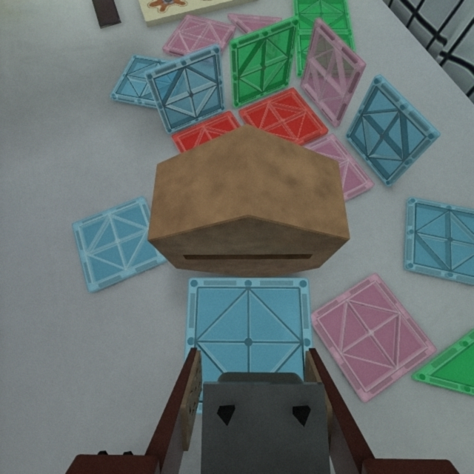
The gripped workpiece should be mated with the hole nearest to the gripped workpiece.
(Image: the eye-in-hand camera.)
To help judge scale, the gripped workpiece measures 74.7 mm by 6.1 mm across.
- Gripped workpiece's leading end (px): [248, 278]
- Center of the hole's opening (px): [247, 257]
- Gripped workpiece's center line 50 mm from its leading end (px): [248, 364]
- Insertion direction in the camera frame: [0.00, -0.94, 0.35]
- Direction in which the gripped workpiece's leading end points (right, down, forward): [0.01, -0.96, 0.27]
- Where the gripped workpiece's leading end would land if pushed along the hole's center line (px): [247, 259]
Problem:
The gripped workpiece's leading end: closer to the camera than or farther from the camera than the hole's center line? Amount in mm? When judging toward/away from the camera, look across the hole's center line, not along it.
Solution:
Hard to tell from this view: probably between 3.0 mm farther and 13.0 mm farther. I'd look again from closer, or from another side.
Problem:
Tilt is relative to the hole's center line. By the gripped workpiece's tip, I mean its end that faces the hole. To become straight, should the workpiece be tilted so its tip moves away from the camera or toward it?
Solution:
It should be tilted so its tip moves away from the camera.
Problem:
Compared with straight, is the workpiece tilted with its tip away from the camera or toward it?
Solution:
It's tilted with its tip toward the camera.
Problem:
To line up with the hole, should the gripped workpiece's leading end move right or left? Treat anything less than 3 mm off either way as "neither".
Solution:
neither
